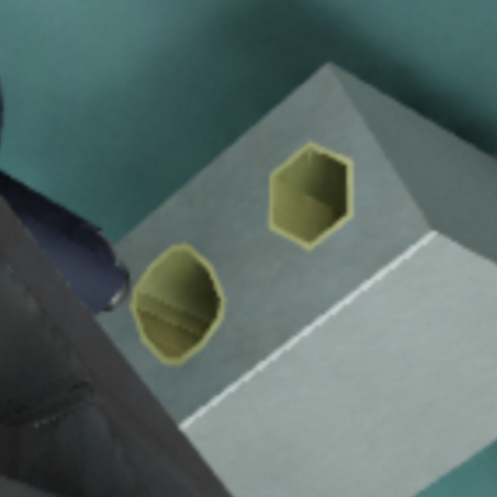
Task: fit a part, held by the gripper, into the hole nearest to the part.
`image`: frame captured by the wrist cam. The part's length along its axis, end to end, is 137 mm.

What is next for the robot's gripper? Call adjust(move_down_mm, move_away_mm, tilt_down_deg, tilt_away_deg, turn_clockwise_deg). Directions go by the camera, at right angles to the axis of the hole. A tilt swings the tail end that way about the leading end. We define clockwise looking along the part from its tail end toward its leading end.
adjust(-1.6, 1.9, 4, 0, 0)
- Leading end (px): (120, 292)
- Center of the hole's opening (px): (176, 303)
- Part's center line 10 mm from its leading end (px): (67, 262)
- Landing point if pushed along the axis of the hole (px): (182, 319)
